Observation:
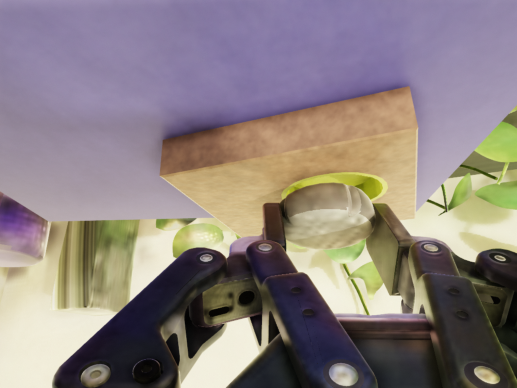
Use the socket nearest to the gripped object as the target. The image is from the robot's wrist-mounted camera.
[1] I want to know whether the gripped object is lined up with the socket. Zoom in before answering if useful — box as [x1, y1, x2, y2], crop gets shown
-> [210, 110, 440, 340]
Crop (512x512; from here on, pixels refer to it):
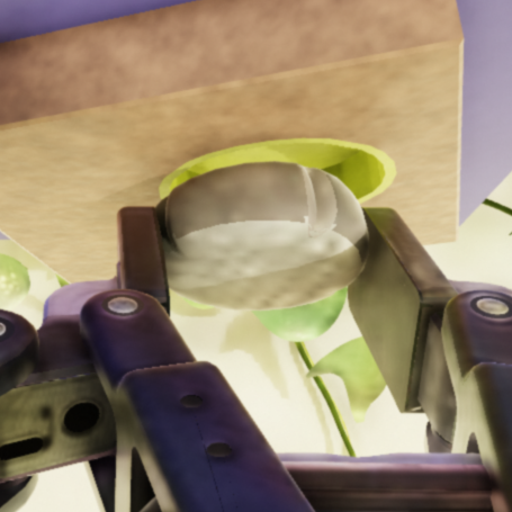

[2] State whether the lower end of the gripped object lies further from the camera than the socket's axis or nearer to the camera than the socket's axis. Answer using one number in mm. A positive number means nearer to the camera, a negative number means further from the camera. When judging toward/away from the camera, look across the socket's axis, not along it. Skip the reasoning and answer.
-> +3

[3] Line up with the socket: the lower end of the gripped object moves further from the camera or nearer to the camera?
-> Further

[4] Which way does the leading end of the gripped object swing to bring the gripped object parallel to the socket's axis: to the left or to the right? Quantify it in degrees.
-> Right, 1°

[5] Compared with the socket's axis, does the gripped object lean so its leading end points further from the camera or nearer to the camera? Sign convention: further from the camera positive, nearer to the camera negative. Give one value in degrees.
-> +12
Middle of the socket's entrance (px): [275, 185]
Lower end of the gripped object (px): [250, 206]
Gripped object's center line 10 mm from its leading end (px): [255, 250]
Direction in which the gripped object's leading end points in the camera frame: [0.00, -0.82, 0.58]
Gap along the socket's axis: 5 mm
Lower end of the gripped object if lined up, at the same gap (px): [277, 209]
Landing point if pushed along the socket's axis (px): [248, 181]
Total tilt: 12°
